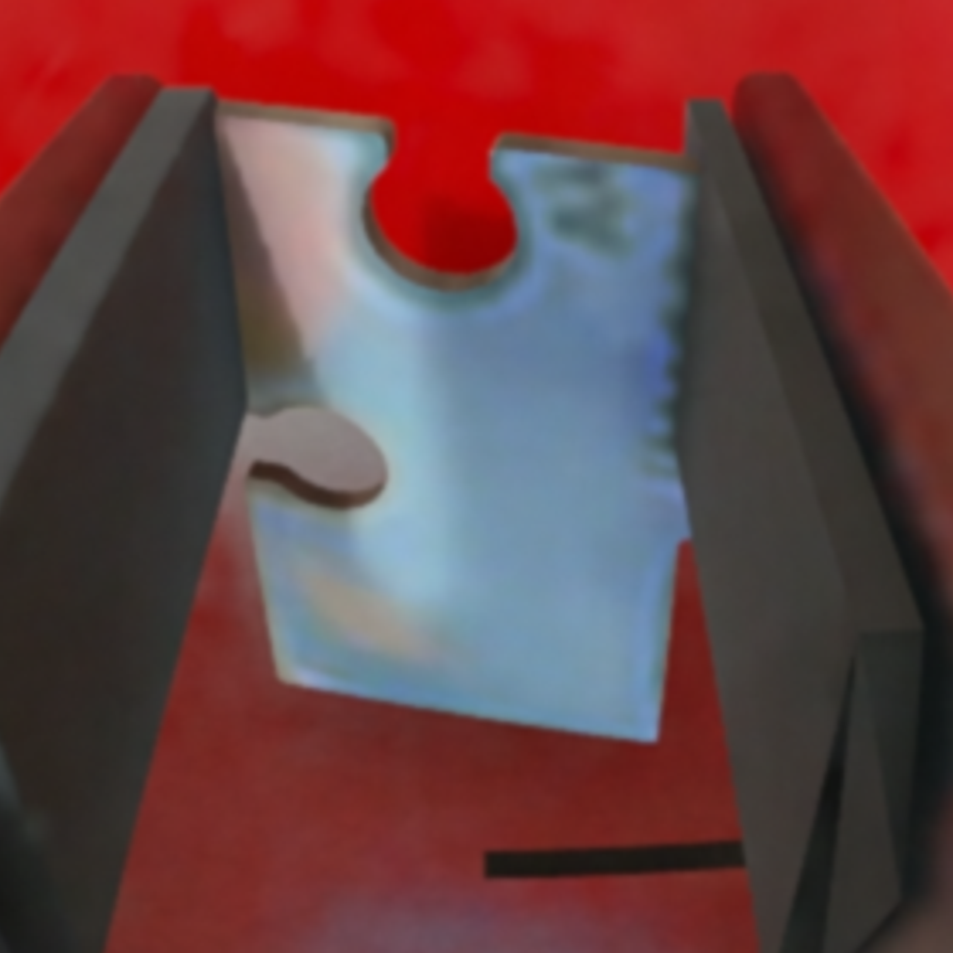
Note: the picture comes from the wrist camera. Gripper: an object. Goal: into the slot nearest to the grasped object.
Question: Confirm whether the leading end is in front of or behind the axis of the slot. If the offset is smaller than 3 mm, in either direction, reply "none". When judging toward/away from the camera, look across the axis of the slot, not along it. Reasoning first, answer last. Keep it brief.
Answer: Leading end at (461, 710), slot at (680, 857)
Gap along the axis ≈ 13.2 mm
Pushed straight in, it lands at (465, 835)
Its miss has a component of 18.7 px away from the viewer
Scale that way ≈ 8.12 px/mm
Offset = 18.7 / 8.12 = 2.3 mm
Answer: none

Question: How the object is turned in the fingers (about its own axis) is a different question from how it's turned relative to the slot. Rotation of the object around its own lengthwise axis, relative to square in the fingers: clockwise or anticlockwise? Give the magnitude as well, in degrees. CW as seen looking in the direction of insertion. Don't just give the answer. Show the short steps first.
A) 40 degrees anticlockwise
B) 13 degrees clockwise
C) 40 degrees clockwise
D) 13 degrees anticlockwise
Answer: Across its leading end, its midline runs from (282, 672) to (648, 743)
Square in the fingers, that would run from (272, 704) to (650, 710)
So it's rolled about 13° clockwise
Answer: B

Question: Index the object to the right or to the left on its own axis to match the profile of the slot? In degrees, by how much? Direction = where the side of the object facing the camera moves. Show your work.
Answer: Across its leading end, its midline runs from (282, 672) to (648, 743)
Matched to the slot, that would run from (272, 707) to (650, 706)
So it's rolled about 14° to the left
Answer: Right, 14 degrees

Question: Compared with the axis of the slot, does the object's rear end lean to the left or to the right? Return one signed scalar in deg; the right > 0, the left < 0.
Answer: 2

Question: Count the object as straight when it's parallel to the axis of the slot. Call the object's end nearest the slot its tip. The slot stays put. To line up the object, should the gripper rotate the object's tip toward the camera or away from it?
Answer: Rotate the tip 17° toward the camera.
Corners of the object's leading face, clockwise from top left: (285, 663), (650, 734), (646, 752), (278, 680)
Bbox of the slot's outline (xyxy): [483, 829, 874, 879]
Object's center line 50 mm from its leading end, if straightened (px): (445, 54)
